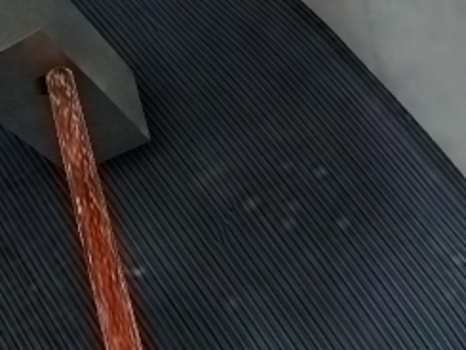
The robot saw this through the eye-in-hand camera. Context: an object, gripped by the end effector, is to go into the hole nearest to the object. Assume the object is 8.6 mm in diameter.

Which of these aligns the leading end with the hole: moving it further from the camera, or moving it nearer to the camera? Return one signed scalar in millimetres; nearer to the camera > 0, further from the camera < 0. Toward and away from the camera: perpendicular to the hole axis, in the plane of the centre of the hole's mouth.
-6.1

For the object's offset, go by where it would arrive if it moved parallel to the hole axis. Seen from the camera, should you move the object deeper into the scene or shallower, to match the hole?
Deeper

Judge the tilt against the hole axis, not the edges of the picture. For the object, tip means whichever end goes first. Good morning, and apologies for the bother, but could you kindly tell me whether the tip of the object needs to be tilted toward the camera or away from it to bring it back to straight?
Toward

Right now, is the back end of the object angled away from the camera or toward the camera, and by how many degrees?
Toward the camera, 9 degrees

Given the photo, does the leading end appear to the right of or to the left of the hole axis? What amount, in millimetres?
4.7 mm right

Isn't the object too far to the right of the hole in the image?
Yes

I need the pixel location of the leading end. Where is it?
(59,76)

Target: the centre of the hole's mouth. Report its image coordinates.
(46,85)

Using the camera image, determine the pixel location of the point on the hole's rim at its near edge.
(44,75)

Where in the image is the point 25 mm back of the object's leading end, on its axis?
(70,126)

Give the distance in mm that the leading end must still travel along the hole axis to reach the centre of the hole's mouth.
2.6 mm

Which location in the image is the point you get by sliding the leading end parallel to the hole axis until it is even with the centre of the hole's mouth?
(58,70)

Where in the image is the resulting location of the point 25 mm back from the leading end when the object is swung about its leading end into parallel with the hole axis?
(70,134)

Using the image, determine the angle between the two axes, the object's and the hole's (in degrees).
9
